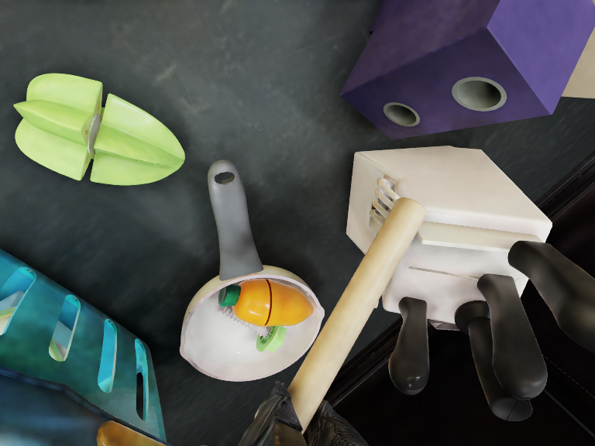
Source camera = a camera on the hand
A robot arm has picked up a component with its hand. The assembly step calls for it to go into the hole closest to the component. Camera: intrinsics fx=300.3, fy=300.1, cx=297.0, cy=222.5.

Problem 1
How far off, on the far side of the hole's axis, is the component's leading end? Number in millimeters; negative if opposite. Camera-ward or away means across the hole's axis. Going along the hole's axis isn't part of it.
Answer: 5.9

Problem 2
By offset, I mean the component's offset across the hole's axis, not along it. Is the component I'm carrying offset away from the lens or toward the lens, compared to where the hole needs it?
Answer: It's offset away from the lens.

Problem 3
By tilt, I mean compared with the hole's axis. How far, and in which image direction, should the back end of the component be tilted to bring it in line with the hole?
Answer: 2.2° to the right

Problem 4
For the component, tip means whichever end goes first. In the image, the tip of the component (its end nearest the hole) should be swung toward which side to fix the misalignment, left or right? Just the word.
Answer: left

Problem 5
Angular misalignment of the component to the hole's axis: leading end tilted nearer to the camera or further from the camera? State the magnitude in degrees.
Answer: 2.5° further
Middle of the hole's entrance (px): (478, 95)
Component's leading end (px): (413, 204)
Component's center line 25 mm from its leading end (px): (387, 251)
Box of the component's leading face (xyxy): [398, 196, 428, 212]
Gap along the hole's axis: 56.8 mm
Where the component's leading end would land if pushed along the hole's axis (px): (465, 100)
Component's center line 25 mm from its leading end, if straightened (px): (388, 252)
